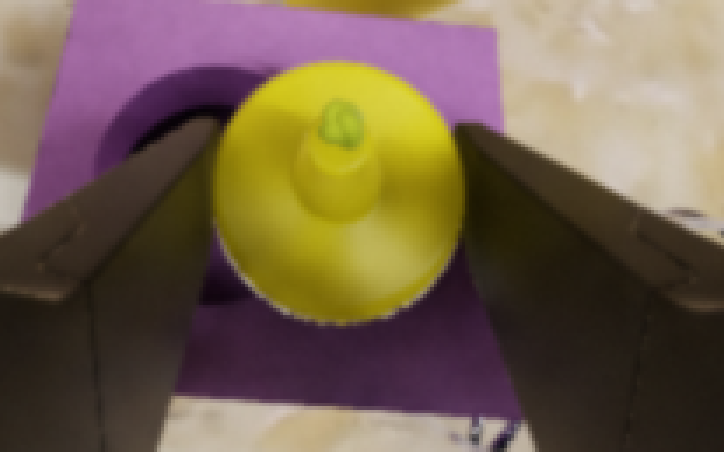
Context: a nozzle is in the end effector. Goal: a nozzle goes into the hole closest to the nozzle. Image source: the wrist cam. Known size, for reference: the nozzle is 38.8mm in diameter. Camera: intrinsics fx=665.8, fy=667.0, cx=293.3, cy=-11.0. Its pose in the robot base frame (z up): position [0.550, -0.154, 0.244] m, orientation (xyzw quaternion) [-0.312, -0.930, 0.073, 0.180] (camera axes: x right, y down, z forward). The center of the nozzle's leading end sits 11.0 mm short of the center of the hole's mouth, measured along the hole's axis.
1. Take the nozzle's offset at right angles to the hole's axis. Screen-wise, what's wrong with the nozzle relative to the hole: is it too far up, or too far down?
It's too far down on the screen.
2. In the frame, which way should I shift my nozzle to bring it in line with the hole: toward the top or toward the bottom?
top
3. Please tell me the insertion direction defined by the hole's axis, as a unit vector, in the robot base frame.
[0.00, 0.29, -0.96]
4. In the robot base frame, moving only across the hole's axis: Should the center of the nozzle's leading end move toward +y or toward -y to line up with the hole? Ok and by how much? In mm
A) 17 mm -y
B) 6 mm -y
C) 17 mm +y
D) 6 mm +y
A
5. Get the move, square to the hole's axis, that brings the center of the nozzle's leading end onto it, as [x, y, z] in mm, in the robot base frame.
[12.2, -17.4, -5.3]
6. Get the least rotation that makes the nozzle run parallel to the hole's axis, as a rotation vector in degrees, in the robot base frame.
[-5, -7, -2]
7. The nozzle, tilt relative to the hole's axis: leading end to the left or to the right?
Right
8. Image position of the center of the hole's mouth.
[212, 175]
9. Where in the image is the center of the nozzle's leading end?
[336, 196]
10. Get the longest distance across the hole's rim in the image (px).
243 px
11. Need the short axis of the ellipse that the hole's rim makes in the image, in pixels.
233 px
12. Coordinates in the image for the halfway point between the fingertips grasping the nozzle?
[323, 152]
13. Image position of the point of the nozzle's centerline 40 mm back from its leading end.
[339, 134]
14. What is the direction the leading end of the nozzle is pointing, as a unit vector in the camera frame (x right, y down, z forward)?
[0.05, 0.45, 0.89]
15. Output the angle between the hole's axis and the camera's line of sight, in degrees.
12°
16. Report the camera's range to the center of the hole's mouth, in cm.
12.8 cm
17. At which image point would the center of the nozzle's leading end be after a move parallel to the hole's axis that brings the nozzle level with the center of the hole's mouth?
[327, 207]
